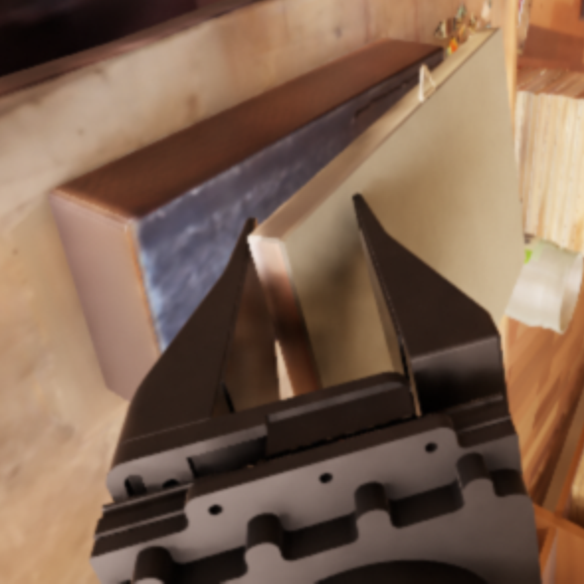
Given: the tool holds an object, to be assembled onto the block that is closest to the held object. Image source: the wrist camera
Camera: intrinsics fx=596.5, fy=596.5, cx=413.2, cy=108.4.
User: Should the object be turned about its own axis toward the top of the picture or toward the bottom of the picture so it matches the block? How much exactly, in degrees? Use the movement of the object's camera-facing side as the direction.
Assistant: Up, 1.4°
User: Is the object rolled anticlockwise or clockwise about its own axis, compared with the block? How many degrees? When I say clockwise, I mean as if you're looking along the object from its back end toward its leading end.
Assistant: Anticlockwise, 1.4°
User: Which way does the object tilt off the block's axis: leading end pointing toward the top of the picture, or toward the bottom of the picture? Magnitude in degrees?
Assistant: Down, 10.2°
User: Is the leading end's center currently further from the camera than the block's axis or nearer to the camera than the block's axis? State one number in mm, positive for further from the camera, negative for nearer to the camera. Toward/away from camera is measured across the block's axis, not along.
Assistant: +6.8
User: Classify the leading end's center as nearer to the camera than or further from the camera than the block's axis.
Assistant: Further
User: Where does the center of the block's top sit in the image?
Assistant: (343,194)
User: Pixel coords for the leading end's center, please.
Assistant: (430,250)
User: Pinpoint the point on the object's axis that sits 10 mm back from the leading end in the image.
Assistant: (449,253)
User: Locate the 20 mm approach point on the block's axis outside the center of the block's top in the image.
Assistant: (375,203)
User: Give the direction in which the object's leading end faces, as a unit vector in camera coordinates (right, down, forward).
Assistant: [-0.91, -0.01, 0.43]
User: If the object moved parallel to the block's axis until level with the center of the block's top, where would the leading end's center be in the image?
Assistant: (341,221)
